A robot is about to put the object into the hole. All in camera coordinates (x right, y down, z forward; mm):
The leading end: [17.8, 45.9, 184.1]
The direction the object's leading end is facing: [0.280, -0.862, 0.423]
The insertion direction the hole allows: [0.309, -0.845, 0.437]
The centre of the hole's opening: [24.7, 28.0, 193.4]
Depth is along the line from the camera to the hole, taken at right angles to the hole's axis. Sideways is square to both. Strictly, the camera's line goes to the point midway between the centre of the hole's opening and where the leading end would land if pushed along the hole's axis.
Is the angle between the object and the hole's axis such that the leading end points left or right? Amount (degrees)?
left, 2 degrees
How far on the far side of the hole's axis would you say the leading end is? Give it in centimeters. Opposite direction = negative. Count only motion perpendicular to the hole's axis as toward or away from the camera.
0.0
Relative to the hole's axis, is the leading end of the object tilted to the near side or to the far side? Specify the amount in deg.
near side, 1 degree
